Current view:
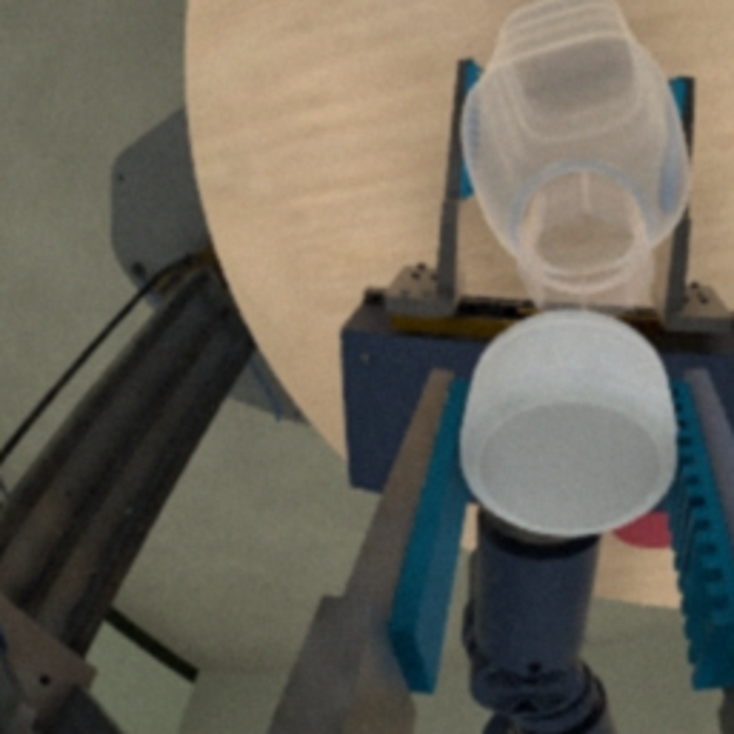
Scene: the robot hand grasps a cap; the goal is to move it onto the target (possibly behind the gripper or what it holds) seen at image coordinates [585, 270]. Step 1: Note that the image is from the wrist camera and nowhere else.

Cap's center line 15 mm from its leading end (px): (569, 442)
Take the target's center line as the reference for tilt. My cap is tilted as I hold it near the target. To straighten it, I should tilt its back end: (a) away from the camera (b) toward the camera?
a
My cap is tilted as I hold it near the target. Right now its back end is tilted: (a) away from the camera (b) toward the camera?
b
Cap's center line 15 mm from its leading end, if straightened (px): (570, 448)
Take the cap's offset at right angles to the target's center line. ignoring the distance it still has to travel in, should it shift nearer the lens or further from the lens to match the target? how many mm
nearer the lens, 7.6 mm
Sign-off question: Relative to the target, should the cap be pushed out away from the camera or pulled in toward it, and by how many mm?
In toward the camera, 7.6 mm
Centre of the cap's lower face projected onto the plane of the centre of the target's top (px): (569, 302)
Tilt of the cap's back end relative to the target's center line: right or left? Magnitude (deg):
0 deg
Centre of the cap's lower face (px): (569, 385)
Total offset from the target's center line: 8.4 mm
